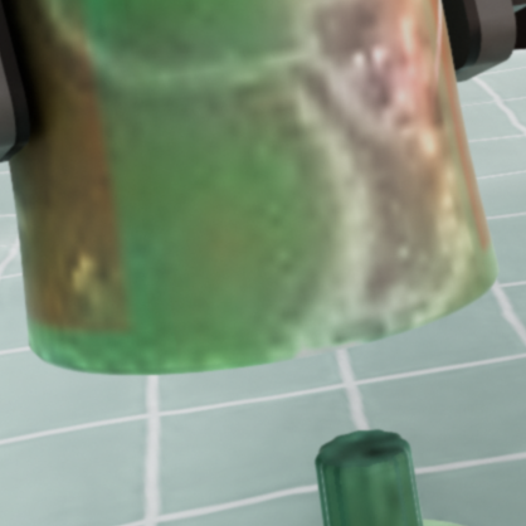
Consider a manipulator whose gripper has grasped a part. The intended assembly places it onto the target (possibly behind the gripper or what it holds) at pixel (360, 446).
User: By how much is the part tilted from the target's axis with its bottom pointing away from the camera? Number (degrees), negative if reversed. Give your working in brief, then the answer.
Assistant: If it were straight, the part would be seen about 72° from end-on
It's seen about 77° from end-on
Its upper end leans 77 - 72 = 5° farther from the camera, so its bottom points closer to the camera
Answer: -5
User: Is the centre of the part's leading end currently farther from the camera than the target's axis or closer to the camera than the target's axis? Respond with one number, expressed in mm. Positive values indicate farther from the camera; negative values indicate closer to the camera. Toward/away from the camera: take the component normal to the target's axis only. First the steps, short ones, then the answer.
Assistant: Bottom at (267, 307), target at (360, 446)
Gap along the axis ≈ 22.5 mm
Pushed straight on, it lands at (293, 464)
Its miss has a component of 7.6 px closer to the camera
Scale that way ≈ 2.99 px/mm
Offset = 7.6 / 2.99 = 2.5 mm
Answer: -2.5
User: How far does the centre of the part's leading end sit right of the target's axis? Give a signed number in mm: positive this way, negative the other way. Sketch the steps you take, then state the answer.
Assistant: Bottom at (267, 307), target at (360, 446)
Gap along the axis ≈ 22.5 mm
Pushed straight on, it lands at (293, 464)
Its miss has a component of 69.0 px left
Scale that way ≈ 7.4 px/mm
Offset = 69.0 / 7.4 = 9.3 mm
Answer: -9.3
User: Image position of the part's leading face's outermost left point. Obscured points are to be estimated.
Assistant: (31, 343)
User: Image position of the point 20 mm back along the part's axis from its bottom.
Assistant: (242, 153)
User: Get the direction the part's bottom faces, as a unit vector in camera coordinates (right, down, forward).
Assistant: [0.13, 0.95, 0.30]
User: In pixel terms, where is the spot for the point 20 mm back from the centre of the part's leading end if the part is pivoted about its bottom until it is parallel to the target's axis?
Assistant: (242, 156)
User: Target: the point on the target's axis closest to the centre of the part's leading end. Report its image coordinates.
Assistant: (337, 290)
